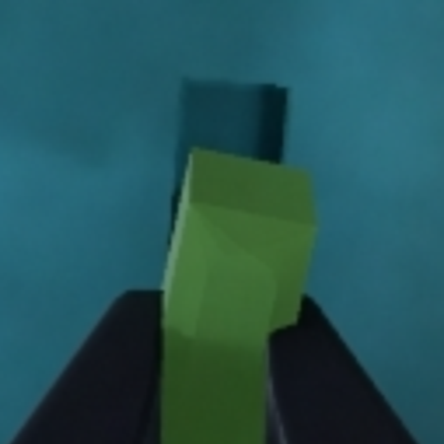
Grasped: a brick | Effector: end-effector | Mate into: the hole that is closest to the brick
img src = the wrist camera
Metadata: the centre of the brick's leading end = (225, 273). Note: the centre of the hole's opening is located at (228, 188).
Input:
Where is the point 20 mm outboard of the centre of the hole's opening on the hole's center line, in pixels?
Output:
(226, 292)

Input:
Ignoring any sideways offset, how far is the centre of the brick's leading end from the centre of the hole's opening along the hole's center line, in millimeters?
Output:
18 mm

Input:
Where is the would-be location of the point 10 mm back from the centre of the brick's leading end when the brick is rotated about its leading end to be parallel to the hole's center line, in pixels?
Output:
(224, 337)

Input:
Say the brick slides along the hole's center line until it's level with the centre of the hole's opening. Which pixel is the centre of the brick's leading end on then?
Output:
(227, 184)

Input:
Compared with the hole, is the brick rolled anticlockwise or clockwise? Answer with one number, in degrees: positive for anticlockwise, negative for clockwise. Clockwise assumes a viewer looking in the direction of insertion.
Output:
-7

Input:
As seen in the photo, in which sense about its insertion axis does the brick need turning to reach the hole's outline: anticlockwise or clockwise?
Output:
anticlockwise
